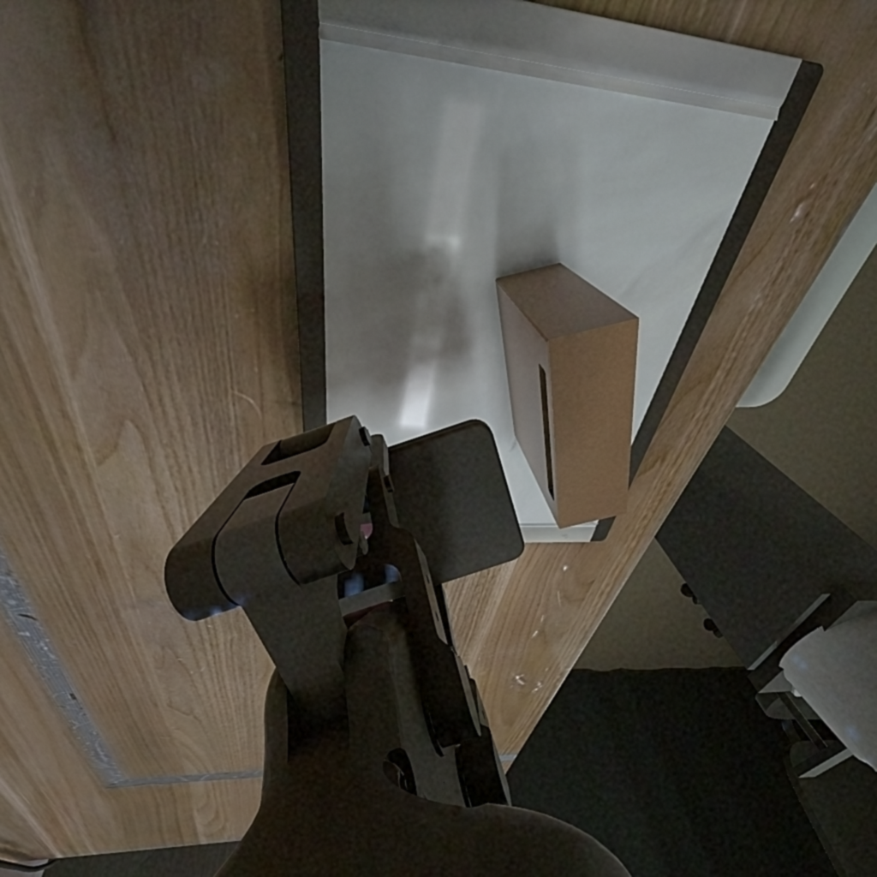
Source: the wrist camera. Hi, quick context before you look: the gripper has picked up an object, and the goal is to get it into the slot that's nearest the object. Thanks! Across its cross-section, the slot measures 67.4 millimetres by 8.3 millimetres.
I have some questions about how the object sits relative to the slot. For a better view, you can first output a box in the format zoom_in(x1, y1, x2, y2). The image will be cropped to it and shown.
zoom_in(230, 280, 650, 700)
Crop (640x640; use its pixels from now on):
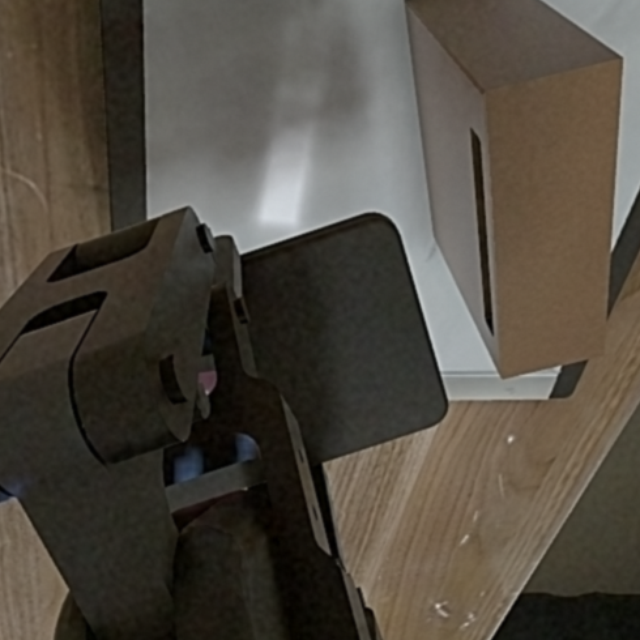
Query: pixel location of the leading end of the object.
x=424, y=317
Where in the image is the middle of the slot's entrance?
x=483, y=241
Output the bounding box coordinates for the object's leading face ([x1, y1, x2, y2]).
[391, 212, 453, 413]
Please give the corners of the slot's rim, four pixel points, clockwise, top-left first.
x=469, y=125, x=480, y=140, x=494, y=339, x=484, y=320
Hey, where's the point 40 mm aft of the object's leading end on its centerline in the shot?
x=279, y=366
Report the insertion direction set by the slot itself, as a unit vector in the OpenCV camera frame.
[0.97, -0.23, -0.01]
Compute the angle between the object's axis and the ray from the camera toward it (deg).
85°
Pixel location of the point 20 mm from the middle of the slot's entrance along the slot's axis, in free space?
x=411, y=258
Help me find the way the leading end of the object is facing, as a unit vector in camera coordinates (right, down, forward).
[0.95, -0.32, -0.02]
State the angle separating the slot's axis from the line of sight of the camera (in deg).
77°
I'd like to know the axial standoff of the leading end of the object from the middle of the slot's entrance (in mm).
21 mm
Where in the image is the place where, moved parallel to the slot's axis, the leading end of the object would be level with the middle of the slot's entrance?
x=503, y=298
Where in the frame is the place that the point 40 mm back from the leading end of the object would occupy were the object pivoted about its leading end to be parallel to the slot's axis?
x=276, y=353
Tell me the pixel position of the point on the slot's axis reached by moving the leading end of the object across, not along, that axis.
x=406, y=259
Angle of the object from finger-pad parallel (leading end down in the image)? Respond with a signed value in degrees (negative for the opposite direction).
0
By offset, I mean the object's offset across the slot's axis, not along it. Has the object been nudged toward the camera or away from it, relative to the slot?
Toward it
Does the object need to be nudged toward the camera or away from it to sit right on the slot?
Away from it
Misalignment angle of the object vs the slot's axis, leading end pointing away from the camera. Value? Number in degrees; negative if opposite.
-1
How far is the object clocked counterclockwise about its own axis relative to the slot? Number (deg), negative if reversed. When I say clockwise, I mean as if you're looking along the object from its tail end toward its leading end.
+12
